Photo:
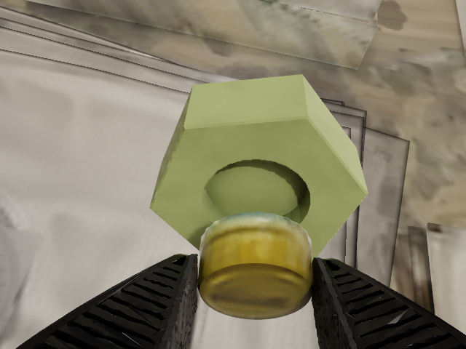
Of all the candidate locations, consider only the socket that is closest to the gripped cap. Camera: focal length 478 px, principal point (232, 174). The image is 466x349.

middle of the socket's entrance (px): (255, 202)
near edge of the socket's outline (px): (256, 159)
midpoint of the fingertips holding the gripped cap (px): (254, 266)
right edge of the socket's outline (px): (310, 203)
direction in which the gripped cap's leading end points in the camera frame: [0.03, -0.73, 0.69]
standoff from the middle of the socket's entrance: 22 mm
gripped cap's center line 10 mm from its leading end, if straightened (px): (255, 277)
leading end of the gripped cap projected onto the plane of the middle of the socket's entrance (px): (256, 190)

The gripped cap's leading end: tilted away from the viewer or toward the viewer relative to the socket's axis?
toward

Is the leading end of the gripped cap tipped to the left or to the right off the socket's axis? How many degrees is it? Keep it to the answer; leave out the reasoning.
left, 1°

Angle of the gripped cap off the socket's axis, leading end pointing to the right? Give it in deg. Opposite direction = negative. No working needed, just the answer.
-1

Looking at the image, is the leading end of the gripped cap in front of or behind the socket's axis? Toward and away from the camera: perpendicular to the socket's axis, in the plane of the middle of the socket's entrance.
in front

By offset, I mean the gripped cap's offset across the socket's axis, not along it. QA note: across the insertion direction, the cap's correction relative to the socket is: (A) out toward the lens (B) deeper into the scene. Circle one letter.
B
